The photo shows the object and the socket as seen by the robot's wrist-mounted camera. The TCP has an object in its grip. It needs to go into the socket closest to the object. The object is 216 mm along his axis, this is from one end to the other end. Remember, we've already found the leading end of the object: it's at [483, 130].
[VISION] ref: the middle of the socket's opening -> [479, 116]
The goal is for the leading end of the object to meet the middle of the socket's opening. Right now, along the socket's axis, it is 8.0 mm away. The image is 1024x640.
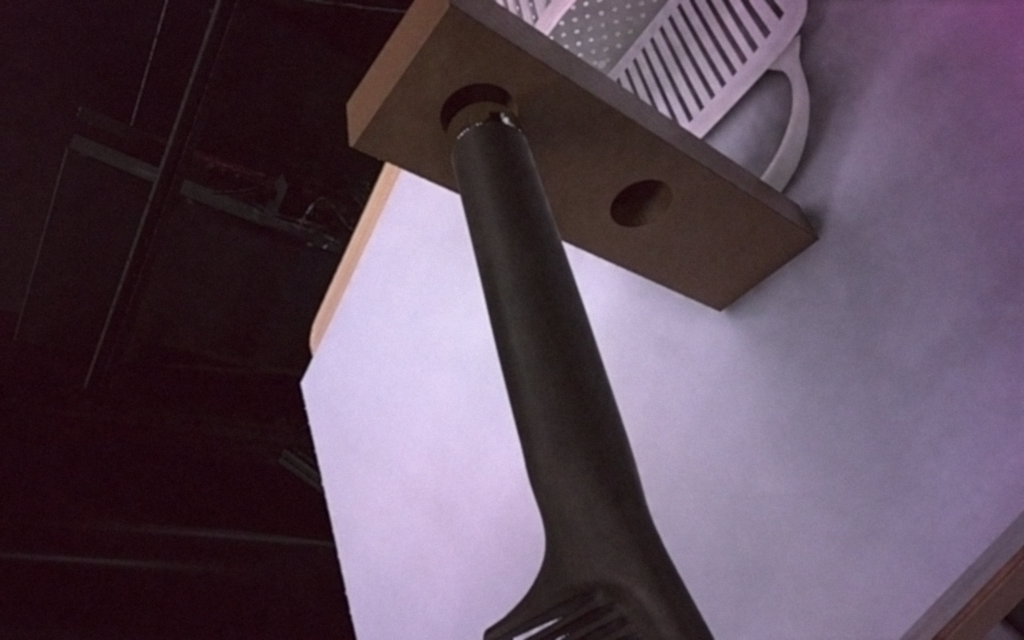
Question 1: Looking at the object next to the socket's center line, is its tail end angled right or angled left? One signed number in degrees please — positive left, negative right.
0
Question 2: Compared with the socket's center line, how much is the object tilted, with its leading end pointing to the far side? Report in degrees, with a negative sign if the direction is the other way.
-1
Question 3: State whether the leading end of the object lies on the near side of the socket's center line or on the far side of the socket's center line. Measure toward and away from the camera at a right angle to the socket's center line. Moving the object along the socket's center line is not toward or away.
Near side
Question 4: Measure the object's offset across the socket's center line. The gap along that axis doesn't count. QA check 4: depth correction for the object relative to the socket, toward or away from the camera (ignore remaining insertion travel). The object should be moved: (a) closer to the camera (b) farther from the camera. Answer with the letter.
b
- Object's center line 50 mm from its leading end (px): [522, 280]
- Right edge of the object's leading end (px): [519, 121]
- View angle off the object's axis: 39 degrees
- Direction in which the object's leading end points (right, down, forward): [-0.19, -0.79, 0.58]
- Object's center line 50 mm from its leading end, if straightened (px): [520, 279]
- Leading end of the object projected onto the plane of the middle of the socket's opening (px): [478, 111]
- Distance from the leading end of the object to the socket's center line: 2 mm
